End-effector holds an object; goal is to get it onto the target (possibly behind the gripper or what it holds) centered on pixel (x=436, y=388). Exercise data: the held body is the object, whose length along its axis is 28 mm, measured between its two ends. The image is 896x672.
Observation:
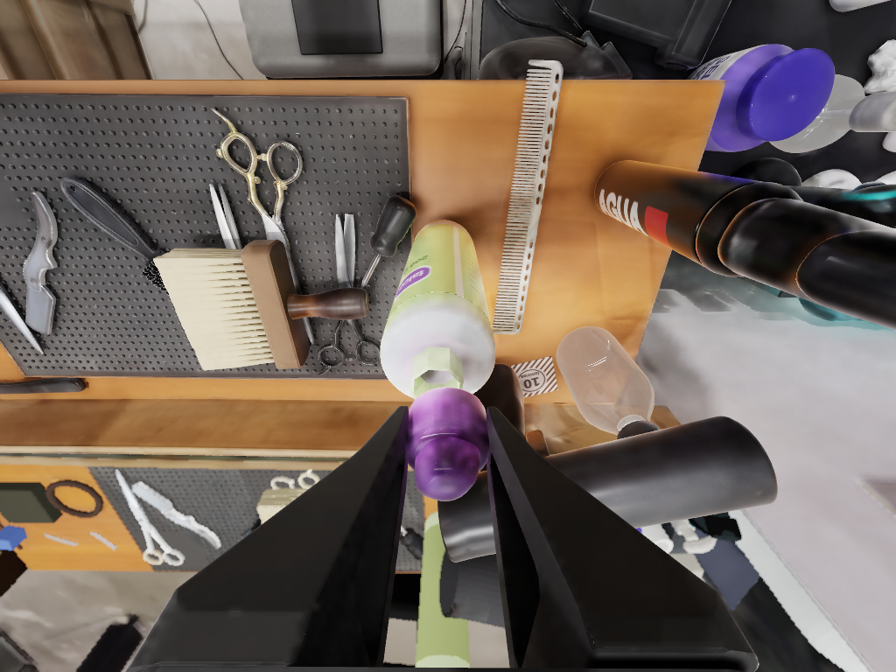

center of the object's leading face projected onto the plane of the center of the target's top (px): (447, 385)
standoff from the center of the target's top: 17 mm
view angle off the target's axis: 39°
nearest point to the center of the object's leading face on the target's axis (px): (434, 418)
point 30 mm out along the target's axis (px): (433, 447)
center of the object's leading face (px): (447, 414)
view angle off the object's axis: 46°

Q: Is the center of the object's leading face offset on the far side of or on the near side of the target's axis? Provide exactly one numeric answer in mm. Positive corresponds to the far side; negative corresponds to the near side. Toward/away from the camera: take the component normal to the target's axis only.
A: -2

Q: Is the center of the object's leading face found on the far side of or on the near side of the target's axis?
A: near side
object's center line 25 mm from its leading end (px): (447, 477)
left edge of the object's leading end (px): (408, 414)
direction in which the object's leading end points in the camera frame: [-0.01, -0.55, 0.83]

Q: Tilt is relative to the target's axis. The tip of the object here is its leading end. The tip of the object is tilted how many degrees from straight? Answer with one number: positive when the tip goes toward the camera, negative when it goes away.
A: +3°

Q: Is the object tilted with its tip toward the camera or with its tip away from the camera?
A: It's tilted 3° with its tip toward the camera.
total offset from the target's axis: 5 mm
